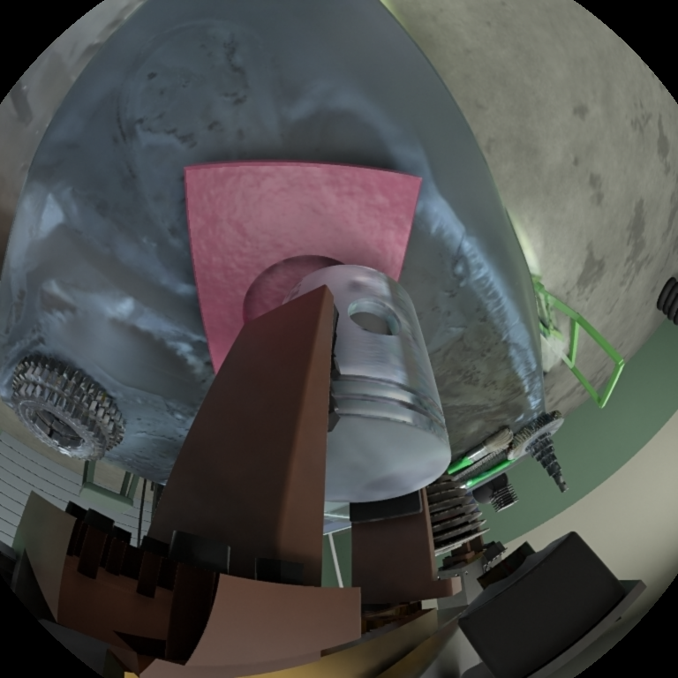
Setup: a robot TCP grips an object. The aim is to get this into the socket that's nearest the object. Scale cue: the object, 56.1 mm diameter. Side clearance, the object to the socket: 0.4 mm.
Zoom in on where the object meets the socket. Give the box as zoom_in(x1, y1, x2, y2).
zoom_in(130, 140, 540, 550)
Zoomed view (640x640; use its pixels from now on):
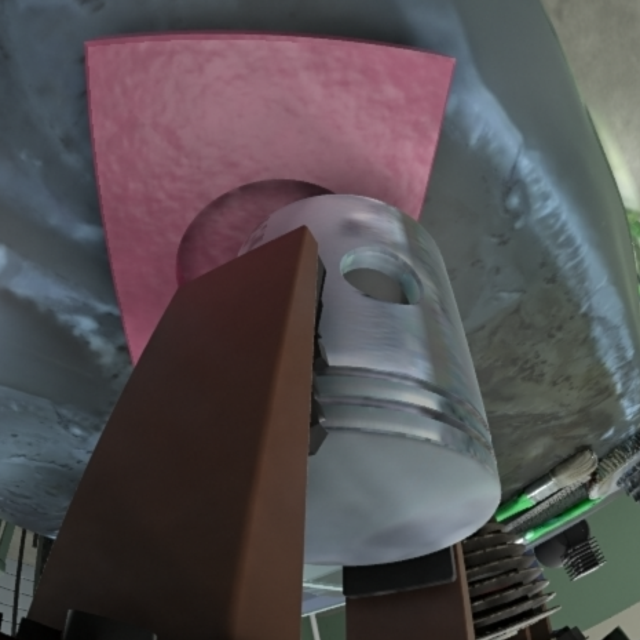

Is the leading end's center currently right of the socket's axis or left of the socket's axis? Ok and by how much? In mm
Right, 15.2 mm

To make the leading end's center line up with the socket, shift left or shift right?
Left

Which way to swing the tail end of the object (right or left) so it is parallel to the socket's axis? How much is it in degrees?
Right, 12.9°

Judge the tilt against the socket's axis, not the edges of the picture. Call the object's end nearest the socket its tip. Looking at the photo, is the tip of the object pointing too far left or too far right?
It's pointing too far right.

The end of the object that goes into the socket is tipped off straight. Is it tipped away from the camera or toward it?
away

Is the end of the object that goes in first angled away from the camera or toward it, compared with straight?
away

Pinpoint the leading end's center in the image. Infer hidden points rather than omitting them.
(339, 292)

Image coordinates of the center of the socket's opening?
(276, 272)

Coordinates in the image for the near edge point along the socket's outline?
(248, 183)

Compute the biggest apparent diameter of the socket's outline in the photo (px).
199 px

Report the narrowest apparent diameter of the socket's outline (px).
163 px

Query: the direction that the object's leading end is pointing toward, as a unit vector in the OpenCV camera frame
[0.04, -0.65, 0.76]

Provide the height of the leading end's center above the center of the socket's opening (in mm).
13.9 mm

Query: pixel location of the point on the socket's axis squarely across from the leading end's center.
(281, 303)

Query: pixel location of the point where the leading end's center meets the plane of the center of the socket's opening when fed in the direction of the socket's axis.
(329, 262)

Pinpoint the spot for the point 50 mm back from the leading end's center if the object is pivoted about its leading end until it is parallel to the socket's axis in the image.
(397, 457)

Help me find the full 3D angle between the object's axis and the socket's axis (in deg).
13.2°
